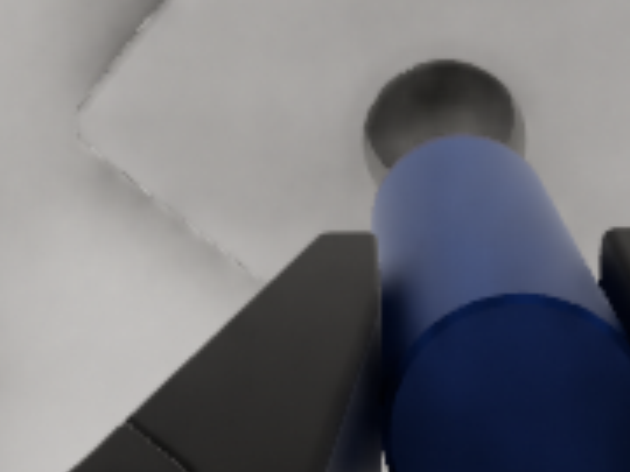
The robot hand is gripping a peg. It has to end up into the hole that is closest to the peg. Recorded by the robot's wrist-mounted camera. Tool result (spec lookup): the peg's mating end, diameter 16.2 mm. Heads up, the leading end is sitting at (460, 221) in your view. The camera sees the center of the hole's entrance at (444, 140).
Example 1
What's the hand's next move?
Move the peg 0.0006 m left and 0.0030 m up in the image. Then push it straight in.
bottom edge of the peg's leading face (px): (460, 309)
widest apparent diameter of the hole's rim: 163 px
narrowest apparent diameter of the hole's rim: 158 px
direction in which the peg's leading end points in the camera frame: [-0.01, -0.08, 1.00]
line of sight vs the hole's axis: 11°

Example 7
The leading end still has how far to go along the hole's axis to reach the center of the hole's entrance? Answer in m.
Unclear when looking along the axis: about 0.0160 to 0.0330 m. A look from the side would settle it.
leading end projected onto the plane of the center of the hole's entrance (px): (450, 169)
